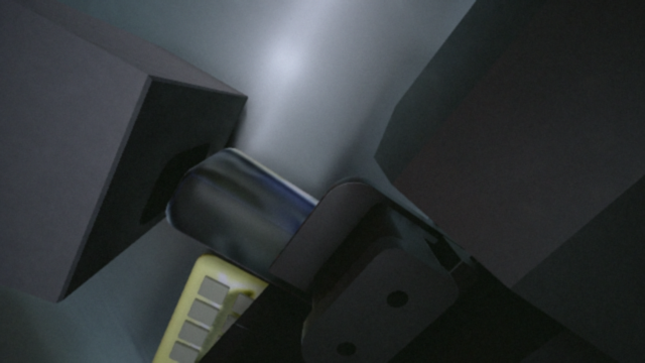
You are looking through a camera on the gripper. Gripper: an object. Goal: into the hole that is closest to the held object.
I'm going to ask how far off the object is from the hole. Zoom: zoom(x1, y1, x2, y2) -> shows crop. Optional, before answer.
zoom(100, 60, 350, 310)
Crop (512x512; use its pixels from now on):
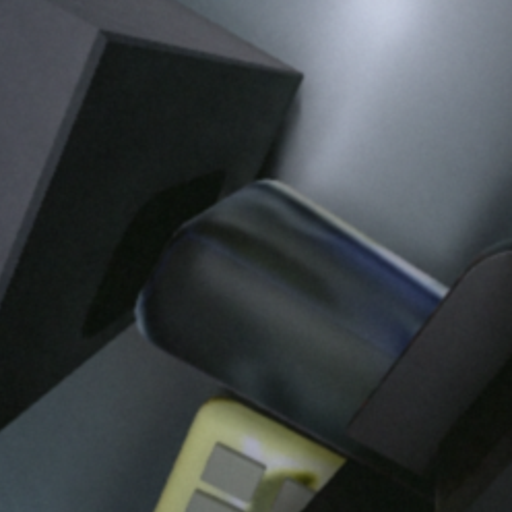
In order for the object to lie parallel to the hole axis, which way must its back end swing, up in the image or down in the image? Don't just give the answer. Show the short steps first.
Leading end at (196,236)
30 mm back along its center line: (323,313)
If it were straight, that would be at (329,301)
The difference has a component of 13.1 px down in the image
At about 4.77 px/mm, that's 13.1 / 4.77 = 2.7 mm
Its back end leans asin(2.7 / 30) = 5° that way, so its leading end points up in the image
Answer: up
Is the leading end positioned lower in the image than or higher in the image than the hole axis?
higher
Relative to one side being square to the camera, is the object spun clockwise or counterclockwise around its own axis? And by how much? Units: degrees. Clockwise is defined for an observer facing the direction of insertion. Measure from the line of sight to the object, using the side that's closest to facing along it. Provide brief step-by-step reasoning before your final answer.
Across its leading end, its midline runs from (174,274) to (218,195)
Square to the camera, that would run from (164,279) to (226,194)
So it's rolled about 30° counterclockwise
Answer: 30 degrees counterclockwise
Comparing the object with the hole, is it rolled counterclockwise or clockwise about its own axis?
counterclockwise
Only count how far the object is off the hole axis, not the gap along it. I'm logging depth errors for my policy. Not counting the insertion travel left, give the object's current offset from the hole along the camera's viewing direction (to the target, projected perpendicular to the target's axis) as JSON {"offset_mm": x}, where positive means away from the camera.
{"offset_mm": 2.8}
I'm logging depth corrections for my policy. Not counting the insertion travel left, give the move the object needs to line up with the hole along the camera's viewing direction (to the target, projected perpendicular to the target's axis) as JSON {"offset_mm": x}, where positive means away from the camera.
{"offset_mm": -2.8}
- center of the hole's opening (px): (165,242)
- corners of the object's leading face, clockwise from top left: (169,224), (253,175), (214,244), (121,316)
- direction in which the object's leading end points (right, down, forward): [-0.82, -0.54, -0.18]
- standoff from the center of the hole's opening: 3.7 mm
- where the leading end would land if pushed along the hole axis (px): (178,227)
